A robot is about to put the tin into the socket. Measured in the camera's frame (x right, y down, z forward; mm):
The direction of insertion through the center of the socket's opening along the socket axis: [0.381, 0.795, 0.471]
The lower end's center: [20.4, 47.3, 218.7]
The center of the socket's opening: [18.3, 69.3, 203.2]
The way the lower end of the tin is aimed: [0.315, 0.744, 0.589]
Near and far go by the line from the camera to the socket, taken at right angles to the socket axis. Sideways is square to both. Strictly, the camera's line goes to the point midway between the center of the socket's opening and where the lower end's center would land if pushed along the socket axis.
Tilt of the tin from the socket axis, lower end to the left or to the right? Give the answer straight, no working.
left
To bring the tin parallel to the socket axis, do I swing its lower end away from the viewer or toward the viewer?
toward
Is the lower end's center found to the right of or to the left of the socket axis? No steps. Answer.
right
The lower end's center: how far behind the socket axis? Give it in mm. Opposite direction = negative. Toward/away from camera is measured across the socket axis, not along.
22.0
